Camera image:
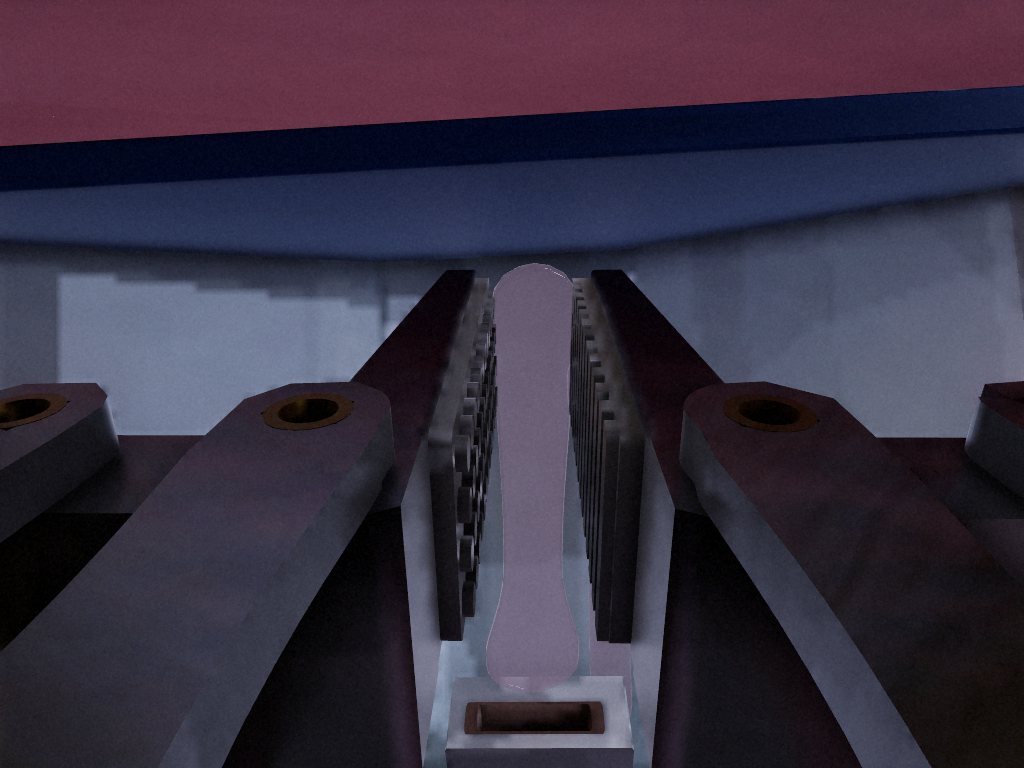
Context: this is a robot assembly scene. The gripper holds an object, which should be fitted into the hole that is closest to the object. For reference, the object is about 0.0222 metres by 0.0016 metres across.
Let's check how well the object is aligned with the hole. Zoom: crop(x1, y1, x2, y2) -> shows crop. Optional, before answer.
crop(260, 288, 740, 768)
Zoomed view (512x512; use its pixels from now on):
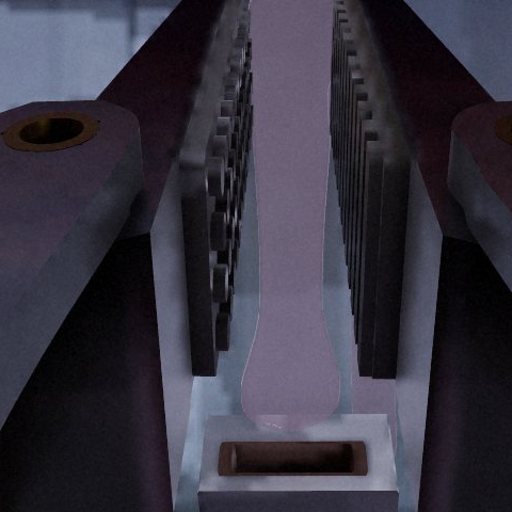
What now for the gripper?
Swing the object's rear end 12° away from the camera, pivoting on its leading end. Twist it 4° clockwise, as seen from its rear end. Shift the object 7.5 mm towards the camera. Then guide it straight in.
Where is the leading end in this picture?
(290, 428)
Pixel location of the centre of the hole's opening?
(292, 458)
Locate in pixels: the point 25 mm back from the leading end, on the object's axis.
(290, 371)
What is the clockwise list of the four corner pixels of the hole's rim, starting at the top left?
(232, 444), (352, 443), (354, 472), (230, 472)
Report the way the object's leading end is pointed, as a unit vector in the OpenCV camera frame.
[0.02, 0.77, 0.63]
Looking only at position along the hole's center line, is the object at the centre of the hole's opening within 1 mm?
Yes
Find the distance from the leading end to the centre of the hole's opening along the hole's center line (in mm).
0.6
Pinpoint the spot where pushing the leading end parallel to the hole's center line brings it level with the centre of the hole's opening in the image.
(290, 430)
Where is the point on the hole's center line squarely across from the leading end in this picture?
(292, 456)
